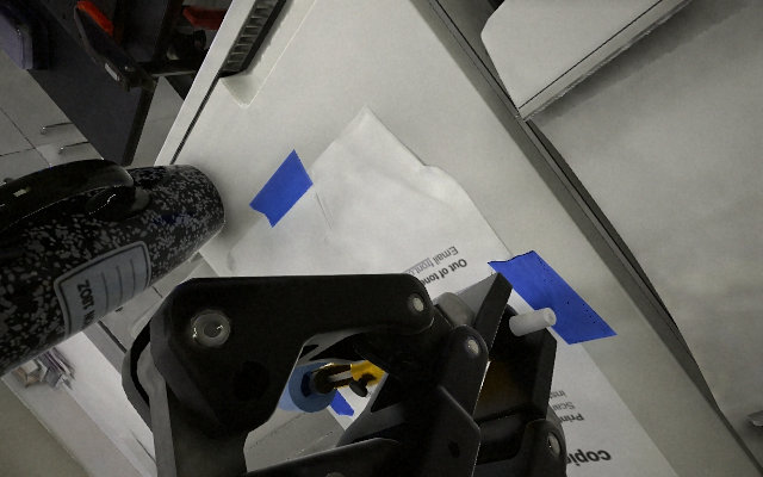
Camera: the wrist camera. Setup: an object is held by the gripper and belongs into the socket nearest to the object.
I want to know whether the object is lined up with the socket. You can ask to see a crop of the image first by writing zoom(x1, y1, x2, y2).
zoom(260, 330, 380, 450)
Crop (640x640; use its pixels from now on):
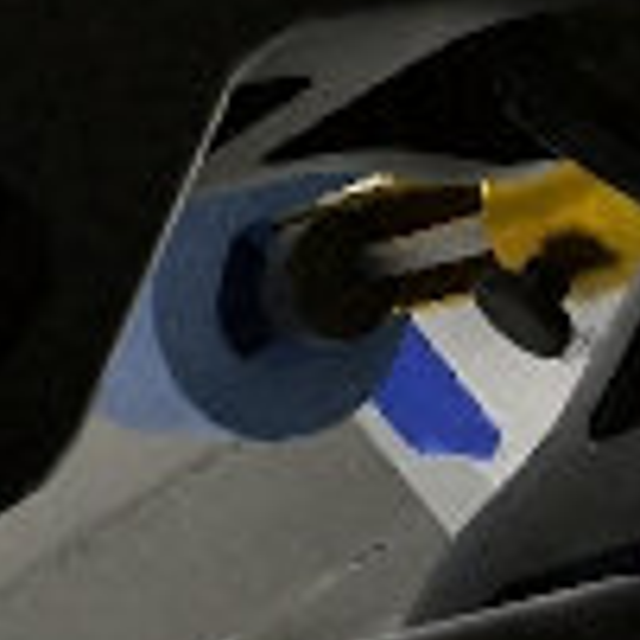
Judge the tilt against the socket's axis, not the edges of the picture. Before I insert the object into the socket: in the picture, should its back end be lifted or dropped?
Dropped
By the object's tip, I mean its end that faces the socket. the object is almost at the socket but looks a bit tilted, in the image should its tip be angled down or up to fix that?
its tip should be angled up.
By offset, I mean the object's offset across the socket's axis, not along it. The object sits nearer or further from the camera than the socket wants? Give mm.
Further, 2 mm.
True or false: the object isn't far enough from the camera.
False
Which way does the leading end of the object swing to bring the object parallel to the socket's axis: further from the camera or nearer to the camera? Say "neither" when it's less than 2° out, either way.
neither
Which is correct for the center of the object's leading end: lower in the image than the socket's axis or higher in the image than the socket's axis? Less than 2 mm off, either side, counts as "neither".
neither
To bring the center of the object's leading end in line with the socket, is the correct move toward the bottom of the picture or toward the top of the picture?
Down
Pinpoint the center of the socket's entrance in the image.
(286, 290)
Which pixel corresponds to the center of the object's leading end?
(319, 274)
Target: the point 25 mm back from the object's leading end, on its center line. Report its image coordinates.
(396, 252)
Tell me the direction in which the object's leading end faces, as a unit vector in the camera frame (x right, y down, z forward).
[-0.49, 0.39, 0.78]
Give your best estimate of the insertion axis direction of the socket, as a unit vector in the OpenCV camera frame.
[-0.48, 0.34, 0.81]
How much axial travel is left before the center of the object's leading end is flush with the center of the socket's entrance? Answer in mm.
7 mm
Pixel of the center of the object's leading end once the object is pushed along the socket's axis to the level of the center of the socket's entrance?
(300, 277)
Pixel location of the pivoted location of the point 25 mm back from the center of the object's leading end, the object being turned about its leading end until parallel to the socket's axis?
(393, 264)
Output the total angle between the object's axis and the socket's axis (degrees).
3
